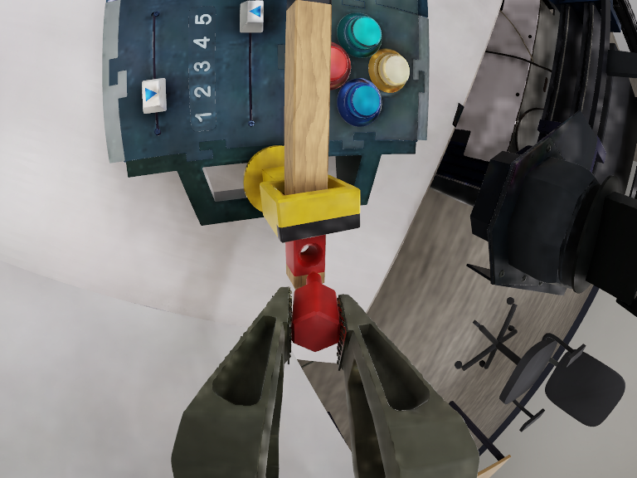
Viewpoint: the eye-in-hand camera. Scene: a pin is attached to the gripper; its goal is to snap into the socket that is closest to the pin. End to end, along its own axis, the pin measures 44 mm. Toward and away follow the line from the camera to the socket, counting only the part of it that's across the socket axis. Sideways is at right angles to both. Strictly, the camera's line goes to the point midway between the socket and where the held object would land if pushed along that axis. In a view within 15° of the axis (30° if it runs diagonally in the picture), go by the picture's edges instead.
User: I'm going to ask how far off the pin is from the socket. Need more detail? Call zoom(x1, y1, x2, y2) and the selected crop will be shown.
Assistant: zoom(270, 210, 370, 310)
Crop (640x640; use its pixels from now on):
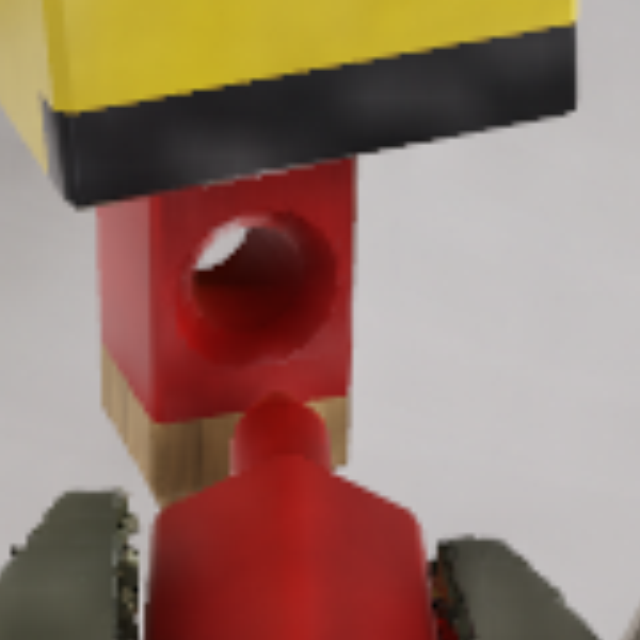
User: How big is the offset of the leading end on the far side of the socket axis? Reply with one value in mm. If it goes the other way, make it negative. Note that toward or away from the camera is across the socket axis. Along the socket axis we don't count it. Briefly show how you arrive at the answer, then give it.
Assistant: Leading end at (279, 408), socket at (257, 290)
Gap along the axis ≈ 3.4 mm
Pushed straight in, it lands at (264, 387)
Its miss has a component of 81.3 px away from the camera
Scale that way ≈ 11.34 px/mm
Offset = 81.3 / 11.34 = 7.2 mm
=> 7.2
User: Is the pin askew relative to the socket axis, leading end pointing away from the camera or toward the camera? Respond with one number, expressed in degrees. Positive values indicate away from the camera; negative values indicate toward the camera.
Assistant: 11
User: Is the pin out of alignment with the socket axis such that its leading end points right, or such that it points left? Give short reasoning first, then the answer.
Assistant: Leading end at (279, 408)
20 mm back along its center line: (284, 555)
If it were straight, that would be at (384, 546)
The difference has a component of 83.8 px left
At about 15.36 px/mm, that's 83.8 / 15.36 = 5.5 mm
Its rear end leans asin(5.5 / 20) = 16° that way, so its leading end points right
=> Right
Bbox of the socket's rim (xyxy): [182, 218, 330, 361]
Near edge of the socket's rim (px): (215, 236)
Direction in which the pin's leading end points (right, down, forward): [-0.03, -0.38, 0.92]
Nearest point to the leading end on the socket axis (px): (272, 309)
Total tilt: 19°
